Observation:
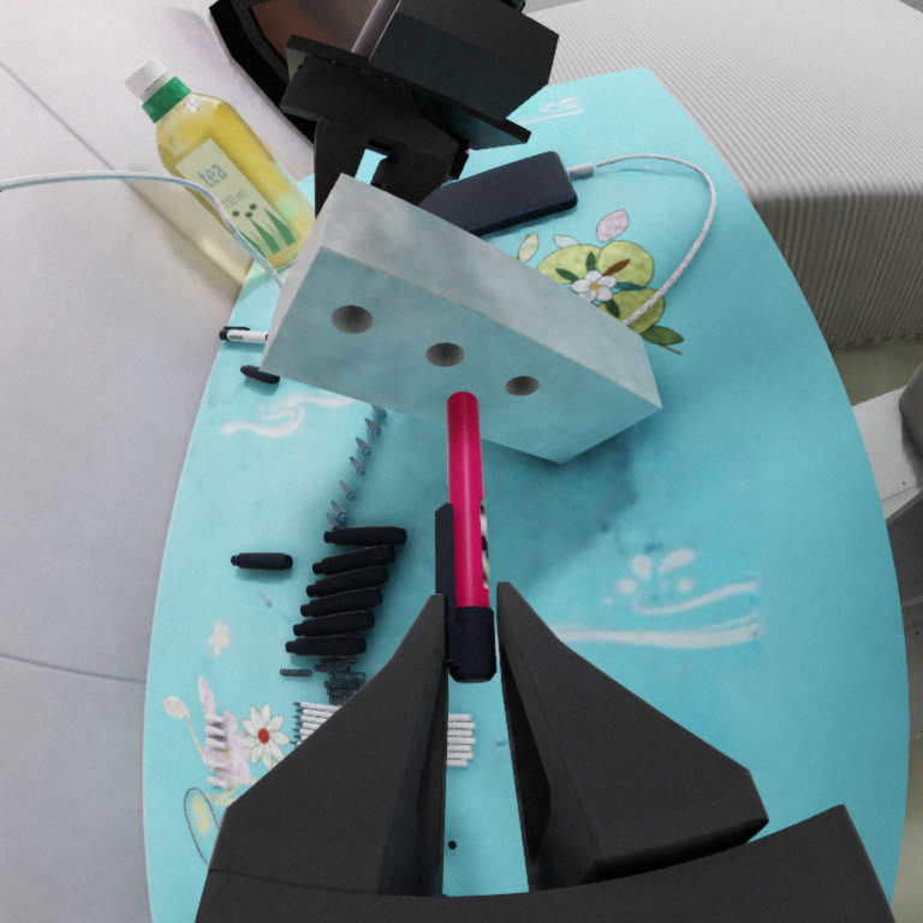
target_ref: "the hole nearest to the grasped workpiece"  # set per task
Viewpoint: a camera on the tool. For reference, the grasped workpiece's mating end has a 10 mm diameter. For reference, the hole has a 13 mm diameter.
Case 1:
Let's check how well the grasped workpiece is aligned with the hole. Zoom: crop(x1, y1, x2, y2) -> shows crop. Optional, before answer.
crop(370, 290, 610, 530)
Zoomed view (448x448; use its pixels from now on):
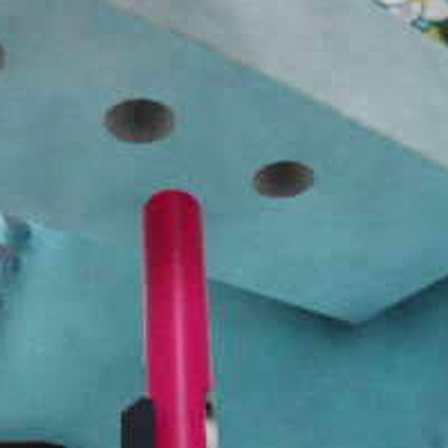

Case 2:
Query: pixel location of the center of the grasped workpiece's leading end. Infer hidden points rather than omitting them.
(171, 207)

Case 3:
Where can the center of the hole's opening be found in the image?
(139, 121)

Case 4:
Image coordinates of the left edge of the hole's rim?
(103, 123)

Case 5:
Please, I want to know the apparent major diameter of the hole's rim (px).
72 px

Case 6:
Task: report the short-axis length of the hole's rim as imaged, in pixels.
45 px

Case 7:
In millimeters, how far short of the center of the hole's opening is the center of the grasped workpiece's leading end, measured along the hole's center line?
17.4 mm

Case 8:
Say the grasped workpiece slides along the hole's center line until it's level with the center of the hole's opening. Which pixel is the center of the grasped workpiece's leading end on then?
(168, 127)

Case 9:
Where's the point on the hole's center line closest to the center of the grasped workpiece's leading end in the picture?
(141, 203)

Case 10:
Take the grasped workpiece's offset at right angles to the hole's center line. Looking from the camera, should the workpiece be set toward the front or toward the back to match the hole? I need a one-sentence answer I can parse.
It should be set toward the front.

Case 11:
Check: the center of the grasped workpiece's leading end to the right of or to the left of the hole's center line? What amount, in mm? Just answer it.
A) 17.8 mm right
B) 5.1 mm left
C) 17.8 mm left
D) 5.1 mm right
D

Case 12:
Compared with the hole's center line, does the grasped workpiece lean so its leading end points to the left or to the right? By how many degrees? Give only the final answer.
right, 0.1°

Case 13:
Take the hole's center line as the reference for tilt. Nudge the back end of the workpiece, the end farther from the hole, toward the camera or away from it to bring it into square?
Away from it

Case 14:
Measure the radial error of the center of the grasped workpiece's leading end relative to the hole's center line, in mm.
5.4 mm
